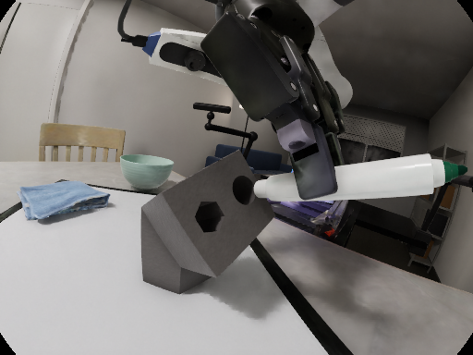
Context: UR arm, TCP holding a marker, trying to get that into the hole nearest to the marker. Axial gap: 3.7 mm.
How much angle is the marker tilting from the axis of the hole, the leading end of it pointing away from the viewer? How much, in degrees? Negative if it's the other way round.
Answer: 3

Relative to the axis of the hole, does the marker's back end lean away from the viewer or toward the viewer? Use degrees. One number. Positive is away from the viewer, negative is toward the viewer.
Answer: -3

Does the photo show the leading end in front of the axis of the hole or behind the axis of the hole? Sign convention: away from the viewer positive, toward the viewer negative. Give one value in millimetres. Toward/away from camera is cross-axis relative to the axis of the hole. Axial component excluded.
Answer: 11

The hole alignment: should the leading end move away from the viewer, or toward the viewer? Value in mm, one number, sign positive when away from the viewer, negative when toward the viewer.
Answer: -11

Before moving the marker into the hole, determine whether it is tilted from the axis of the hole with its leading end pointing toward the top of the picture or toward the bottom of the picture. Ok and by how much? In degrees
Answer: Up, 10°

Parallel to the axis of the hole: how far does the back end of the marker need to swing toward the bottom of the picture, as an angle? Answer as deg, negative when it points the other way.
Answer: -10

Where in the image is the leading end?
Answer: (259, 189)

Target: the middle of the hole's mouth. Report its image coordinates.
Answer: (244, 190)

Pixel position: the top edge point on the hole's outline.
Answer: (239, 175)

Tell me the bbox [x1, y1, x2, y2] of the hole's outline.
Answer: [232, 175, 255, 204]

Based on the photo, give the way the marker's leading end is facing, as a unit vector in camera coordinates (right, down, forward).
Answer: [-0.63, 0.09, 0.77]

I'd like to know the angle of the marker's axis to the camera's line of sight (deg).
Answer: 46°

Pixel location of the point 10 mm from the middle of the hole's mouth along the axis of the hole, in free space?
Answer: (253, 186)

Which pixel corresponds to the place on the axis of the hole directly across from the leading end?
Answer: (247, 188)

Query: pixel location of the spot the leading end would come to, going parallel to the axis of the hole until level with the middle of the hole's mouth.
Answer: (256, 190)

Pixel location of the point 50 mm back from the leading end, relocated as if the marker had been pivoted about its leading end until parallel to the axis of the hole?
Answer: (317, 169)
